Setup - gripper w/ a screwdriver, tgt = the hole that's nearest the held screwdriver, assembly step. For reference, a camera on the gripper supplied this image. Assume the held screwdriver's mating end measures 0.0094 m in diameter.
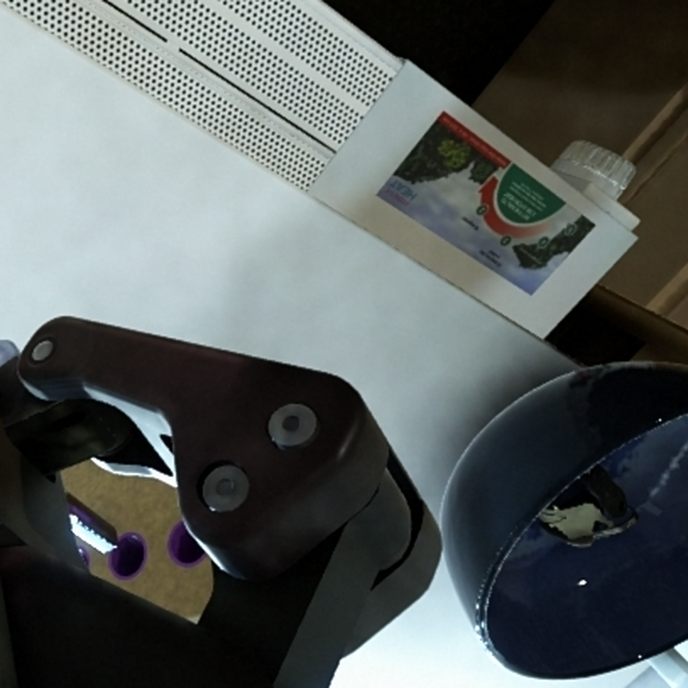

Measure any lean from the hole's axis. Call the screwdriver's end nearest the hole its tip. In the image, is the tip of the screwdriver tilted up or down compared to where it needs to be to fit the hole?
up
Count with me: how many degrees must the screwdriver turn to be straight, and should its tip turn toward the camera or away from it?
17.1 degrees, toward the camera.
